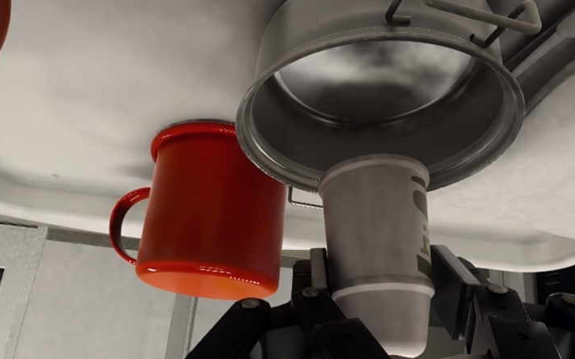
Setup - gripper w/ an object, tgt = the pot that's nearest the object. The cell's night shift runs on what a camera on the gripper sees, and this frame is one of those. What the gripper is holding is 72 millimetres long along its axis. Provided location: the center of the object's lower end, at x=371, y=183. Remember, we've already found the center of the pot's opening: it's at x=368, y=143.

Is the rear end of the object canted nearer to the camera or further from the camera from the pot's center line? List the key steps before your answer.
If it were straight, the object would be seen about 63° from end-on
It's seen about 61° from end-on
Its rear end leans 63 - 61 = 2° nearer to the camera, so its leading end points further from the camera
=> Nearer
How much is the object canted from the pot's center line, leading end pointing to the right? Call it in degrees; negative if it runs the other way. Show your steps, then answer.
Leading end at x=371, y=183
50 mm back along its center line: x=381, y=298
If it were straight, that would be at x=369, y=299
The difference has a component of 11.8 px to the right
At about 2.67 px/mm, that's 11.8 / 2.67 = 4.4 mm
Its rear end leans asin(4.4 / 50) = 5° that way, so its leading end points to the left
=> -5
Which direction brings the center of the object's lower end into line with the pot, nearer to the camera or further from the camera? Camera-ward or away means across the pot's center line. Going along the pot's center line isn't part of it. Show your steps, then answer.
Leading end at x=371, y=183, pot at x=368, y=143
Gap along the axis ≈ 3.4 mm
Pushed straight in, it lands at x=371, y=175
Its miss has a component of 32.3 px further from the camera
Scale that way ≈ 1.27 px/mm
Offset = 32.3 / 1.27 = 25.4 mm
=> Nearer
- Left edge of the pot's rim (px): x=244, y=147
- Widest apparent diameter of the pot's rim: 279 px
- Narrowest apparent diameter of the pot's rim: 154 px
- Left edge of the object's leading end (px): x=318, y=187
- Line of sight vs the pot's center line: 58°
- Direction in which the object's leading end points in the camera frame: [0.01, -0.94, 0.34]
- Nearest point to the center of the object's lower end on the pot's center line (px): x=368, y=151
